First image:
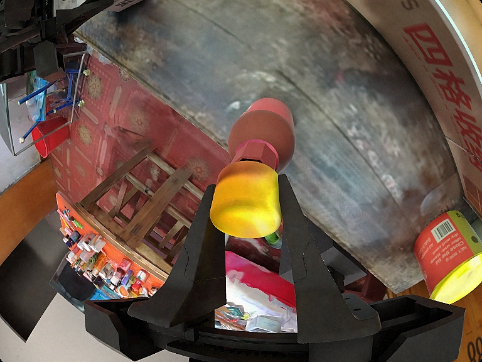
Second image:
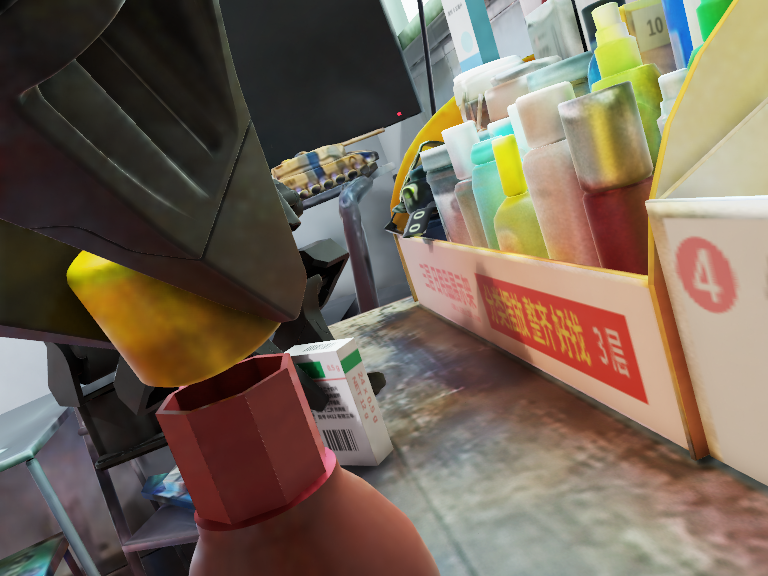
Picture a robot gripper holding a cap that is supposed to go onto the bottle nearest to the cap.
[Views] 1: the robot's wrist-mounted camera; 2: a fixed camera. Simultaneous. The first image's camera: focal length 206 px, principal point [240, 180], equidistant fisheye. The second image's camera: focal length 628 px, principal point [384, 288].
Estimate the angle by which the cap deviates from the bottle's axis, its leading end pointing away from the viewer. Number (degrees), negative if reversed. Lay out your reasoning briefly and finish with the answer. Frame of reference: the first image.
Leading end at [249, 181]
20 mm back along its center line: [246, 212]
If it were straight, that would be at [241, 203]
The difference has a component of 7.8 px away from the viewer
At about 1.61 px/mm, that's 7.8 / 1.61 = 4.8 mm
Its tail end leans asin(4.8 / 20) = 14° that way, so its leading end points toward the viewer
=> -14

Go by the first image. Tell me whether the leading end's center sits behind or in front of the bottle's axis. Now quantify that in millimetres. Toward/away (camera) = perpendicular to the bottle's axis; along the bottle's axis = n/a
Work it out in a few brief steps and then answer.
The first image: leading end at [249, 181], bottle at [250, 177]
The second image: leading end at [220, 335], bottle at [225, 381]
Let g be the gap along the axis, d the offset away from the first image's camera, and s the offset to the right in the first image
s ≈ -0.1 mm
In the first image it looks 2.5 mm out along the axis: 0.52 g + 0.85 d = 2.5
In the second image it looks 8.9 mm out along the axis: 0.97 g - 0.07 d - 0.23 s = 8.9
Solving: g = 9.0 mm, d = -2.5 mm
=> in front, 2.5 mm

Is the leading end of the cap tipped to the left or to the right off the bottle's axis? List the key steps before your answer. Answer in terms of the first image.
Leading end at [249, 181]
20 mm back along its center line: [246, 212]
If it were straight, that would be at [241, 203]
The difference has a component of 6.9 px to the right
At about 2.11 px/mm, that's 6.9 / 2.11 = 3.3 mm
Its tail end leans asin(3.3 / 20) = 9° that way, so its leading end points to the left
=> left
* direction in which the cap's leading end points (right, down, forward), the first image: [0.10, -0.73, 0.68]
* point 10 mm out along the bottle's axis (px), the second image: [207, 336]
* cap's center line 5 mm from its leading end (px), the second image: [207, 316]
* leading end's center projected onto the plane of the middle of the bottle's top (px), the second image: [236, 376]
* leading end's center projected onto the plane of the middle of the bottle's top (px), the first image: [251, 173]

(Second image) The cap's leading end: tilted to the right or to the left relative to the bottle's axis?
right

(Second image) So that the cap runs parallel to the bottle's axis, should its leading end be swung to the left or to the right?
left
